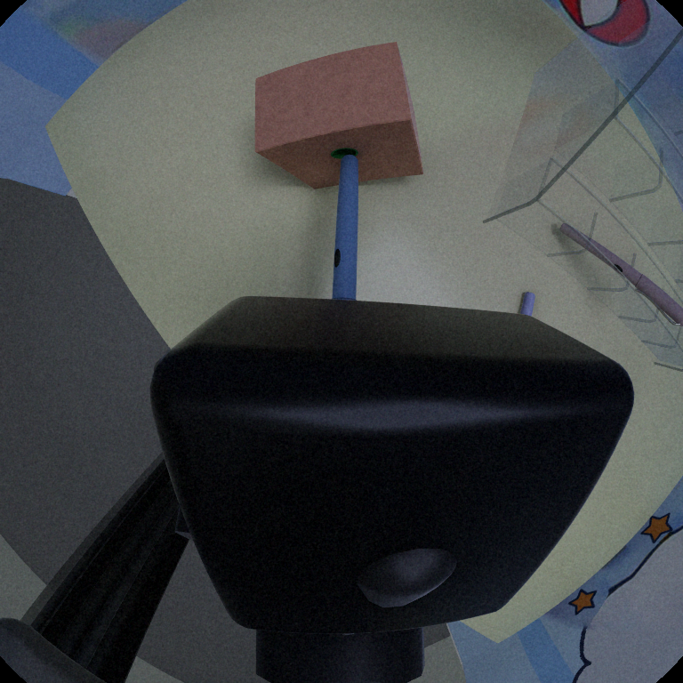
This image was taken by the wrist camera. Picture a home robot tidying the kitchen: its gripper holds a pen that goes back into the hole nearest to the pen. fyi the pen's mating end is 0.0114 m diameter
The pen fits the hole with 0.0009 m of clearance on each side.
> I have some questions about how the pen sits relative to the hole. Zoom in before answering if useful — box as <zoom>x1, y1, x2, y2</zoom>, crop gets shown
<zoom>290, 130, 390, 230</zoom>
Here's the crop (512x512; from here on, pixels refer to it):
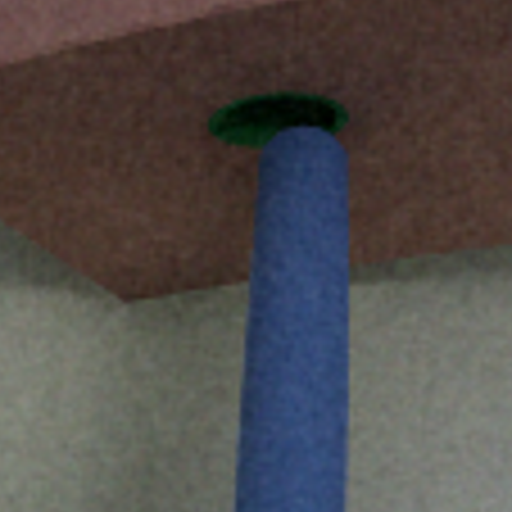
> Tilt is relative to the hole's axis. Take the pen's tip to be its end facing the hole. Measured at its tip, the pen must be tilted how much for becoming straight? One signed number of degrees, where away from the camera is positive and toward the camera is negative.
-12°
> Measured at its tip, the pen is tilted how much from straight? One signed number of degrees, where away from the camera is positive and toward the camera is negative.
+12°
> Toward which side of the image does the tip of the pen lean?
Right
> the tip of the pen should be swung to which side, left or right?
left
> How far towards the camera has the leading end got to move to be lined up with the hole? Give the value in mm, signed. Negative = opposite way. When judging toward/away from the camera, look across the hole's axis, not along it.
1.9
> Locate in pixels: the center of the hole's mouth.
(278, 121)
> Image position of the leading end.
(304, 144)
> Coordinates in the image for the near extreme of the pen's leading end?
(303, 121)
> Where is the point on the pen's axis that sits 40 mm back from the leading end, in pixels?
(292, 451)
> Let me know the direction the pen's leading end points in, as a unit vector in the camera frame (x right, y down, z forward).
[0.04, -1.00, 0.04]
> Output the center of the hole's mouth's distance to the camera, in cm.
19.4 cm
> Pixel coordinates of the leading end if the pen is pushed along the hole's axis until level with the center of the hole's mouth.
(302, 126)
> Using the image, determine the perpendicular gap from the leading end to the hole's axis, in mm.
3.3 mm
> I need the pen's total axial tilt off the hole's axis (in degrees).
13°
